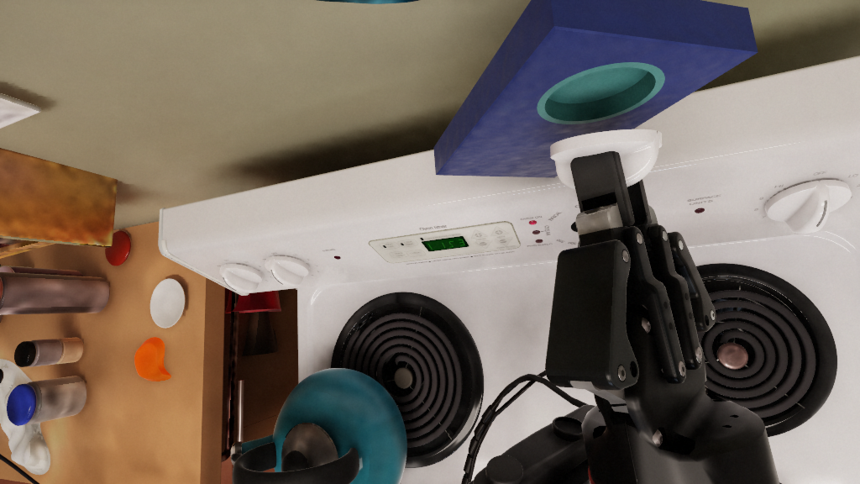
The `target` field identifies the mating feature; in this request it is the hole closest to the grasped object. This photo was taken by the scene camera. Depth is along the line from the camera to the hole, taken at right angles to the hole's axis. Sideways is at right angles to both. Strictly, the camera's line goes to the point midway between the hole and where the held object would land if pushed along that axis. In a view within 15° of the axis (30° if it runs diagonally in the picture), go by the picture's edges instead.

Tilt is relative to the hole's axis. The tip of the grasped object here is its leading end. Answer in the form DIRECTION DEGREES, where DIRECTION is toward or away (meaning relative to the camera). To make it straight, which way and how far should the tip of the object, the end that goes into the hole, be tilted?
away 10

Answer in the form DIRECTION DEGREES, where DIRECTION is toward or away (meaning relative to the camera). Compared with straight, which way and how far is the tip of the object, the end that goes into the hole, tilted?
toward 10

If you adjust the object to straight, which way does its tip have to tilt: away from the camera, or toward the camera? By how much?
Away from the camera, 10 degrees

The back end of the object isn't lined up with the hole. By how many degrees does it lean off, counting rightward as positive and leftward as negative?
-6°

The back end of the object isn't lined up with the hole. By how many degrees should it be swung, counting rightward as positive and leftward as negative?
+6°
